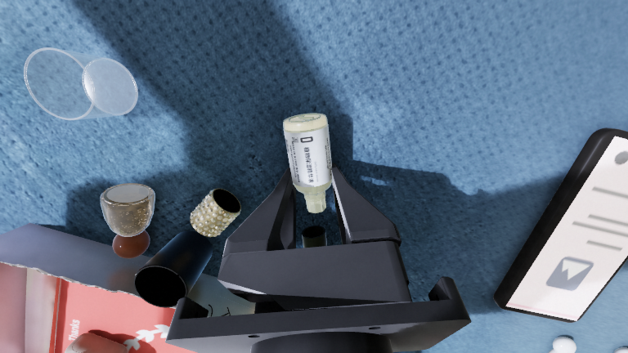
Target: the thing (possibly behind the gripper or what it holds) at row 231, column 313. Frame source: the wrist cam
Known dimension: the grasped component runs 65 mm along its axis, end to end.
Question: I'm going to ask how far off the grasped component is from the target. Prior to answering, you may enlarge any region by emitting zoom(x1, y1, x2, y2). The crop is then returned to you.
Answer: zoom(260, 130, 380, 250)
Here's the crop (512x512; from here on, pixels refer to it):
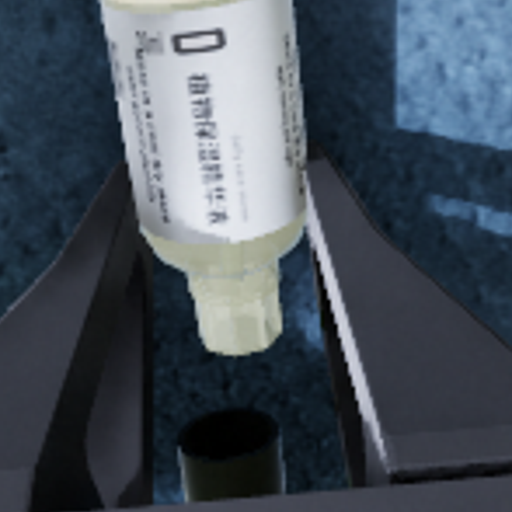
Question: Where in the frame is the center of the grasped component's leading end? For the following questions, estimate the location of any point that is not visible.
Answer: (240, 332)
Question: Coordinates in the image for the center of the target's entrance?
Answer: (227, 434)
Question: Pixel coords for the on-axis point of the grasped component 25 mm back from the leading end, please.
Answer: (223, 199)
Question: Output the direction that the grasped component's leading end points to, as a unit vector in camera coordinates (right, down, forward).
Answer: [0.12, 0.90, 0.42]
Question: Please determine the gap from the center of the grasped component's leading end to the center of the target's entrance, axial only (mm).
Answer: 20
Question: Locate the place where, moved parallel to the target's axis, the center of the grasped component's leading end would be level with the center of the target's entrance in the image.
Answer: (254, 435)
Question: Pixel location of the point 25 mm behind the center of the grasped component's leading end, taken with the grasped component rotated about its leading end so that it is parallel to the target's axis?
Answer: (222, 191)
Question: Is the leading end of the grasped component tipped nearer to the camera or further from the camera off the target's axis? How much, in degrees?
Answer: 7° further
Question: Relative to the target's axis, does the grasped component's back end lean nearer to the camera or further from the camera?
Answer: Nearer
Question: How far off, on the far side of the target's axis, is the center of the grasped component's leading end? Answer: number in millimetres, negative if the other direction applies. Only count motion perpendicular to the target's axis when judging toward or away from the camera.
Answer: -2
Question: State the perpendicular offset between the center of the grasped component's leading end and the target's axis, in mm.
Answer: 5
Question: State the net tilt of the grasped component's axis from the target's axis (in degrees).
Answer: 7
